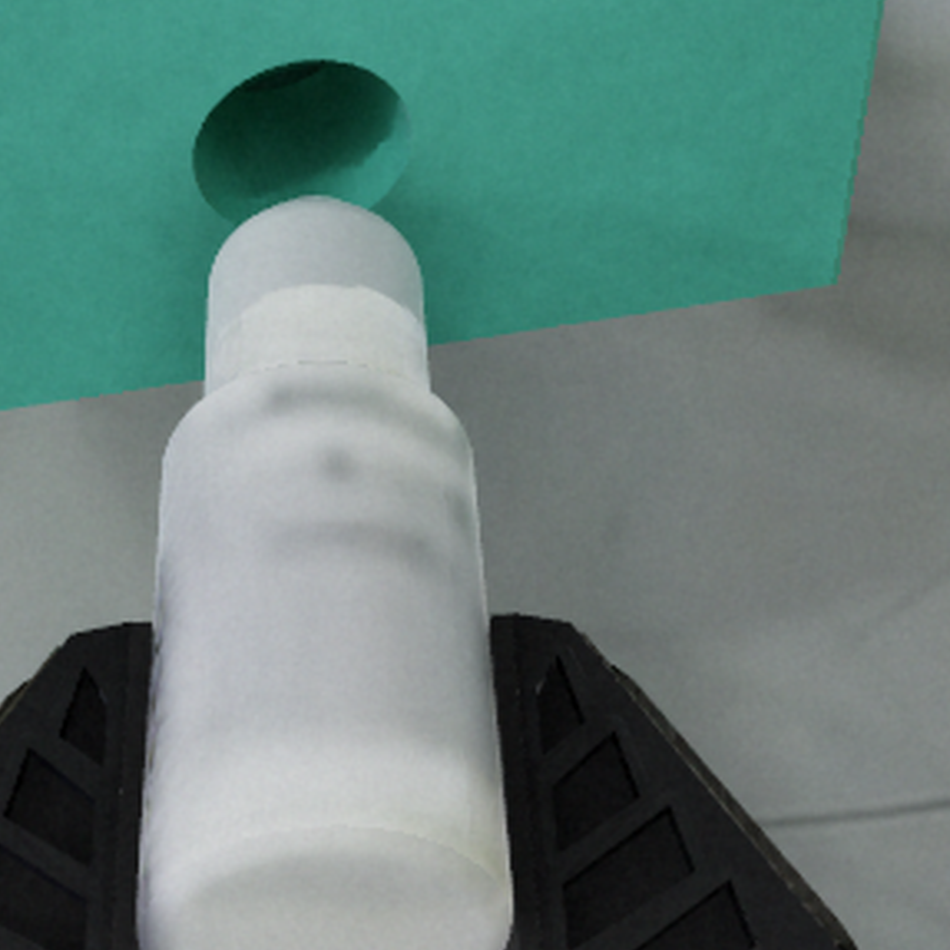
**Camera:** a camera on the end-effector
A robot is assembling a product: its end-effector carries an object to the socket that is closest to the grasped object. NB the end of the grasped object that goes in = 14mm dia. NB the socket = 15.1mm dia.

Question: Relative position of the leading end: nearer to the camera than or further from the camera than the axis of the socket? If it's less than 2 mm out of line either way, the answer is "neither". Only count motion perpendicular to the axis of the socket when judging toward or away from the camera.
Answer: further
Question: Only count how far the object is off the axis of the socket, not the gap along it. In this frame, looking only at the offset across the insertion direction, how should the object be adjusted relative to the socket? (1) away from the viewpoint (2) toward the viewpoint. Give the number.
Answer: 2
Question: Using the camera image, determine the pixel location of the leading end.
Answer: [314, 228]
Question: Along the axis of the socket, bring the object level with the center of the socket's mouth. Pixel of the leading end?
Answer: [306, 200]
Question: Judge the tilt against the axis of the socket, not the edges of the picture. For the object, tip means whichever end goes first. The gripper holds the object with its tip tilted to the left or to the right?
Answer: The tip is tilted to the right.
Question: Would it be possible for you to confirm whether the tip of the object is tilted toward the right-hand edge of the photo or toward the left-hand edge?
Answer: It is tilted toward the right-hand edge.
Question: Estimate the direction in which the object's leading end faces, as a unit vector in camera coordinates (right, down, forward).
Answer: [-0.06, -0.58, 0.81]
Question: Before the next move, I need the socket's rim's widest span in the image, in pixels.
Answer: 224 px
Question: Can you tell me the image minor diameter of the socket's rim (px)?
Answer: 170 px
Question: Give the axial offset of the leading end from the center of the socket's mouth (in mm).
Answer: 3 mm
